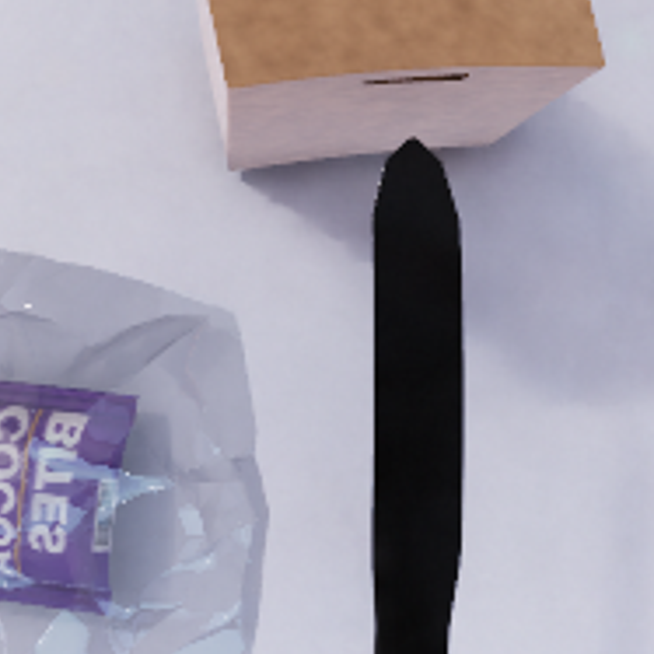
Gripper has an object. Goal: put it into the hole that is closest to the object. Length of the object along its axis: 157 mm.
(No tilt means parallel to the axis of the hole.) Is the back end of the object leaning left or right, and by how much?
Left, 8.0°
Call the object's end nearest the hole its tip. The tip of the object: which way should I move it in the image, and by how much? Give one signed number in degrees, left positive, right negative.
8.0°
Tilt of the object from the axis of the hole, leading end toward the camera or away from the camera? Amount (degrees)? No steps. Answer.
Away, 6.1 deg
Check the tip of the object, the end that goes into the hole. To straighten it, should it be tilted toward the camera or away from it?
Toward the camera
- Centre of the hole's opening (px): [414, 80]
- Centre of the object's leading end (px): [413, 137]
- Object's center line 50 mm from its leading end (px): [417, 404]
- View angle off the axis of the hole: 73.8 deg
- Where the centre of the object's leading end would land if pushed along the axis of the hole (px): [401, 81]
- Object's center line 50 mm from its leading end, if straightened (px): [455, 402]
